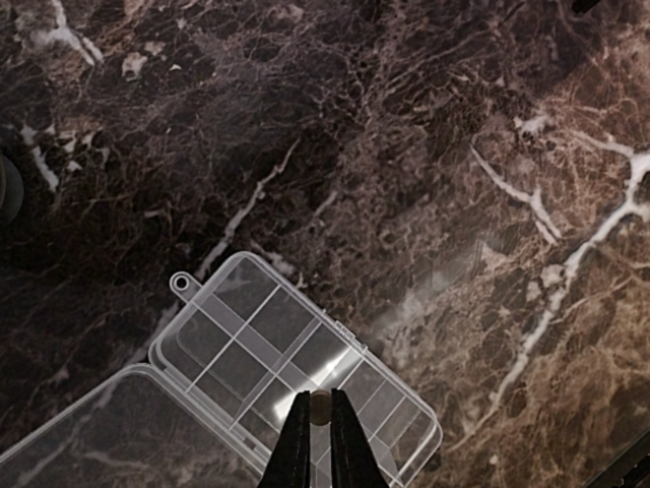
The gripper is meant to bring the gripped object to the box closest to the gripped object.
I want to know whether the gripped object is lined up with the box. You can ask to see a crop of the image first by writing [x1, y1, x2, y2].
[220, 278, 430, 488]
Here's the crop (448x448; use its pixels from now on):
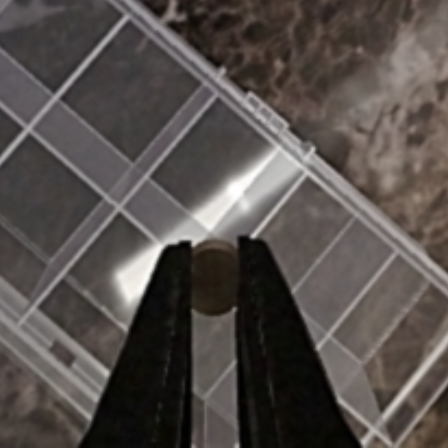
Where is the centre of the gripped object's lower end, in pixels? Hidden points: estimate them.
[213, 266]
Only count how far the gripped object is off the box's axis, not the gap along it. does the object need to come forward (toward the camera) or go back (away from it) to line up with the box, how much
forward, 9.8 mm
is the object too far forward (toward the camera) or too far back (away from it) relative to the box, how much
too far back, 9.8 mm
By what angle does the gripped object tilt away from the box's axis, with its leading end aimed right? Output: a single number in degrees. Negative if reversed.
0
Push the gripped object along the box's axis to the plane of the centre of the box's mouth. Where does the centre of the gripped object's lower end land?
[213, 237]
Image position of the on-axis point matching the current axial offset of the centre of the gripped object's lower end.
[213, 213]
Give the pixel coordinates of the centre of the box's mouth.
[213, 189]
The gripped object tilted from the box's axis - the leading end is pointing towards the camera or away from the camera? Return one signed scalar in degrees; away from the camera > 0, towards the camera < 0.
0
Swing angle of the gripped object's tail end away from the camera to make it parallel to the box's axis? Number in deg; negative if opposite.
0
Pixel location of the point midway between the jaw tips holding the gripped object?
[213, 270]
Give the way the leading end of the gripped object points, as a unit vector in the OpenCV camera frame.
[-0.03, 0.04, 1.00]
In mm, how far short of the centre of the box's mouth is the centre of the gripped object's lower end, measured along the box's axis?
9.0 mm
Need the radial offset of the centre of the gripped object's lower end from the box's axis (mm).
9.8 mm
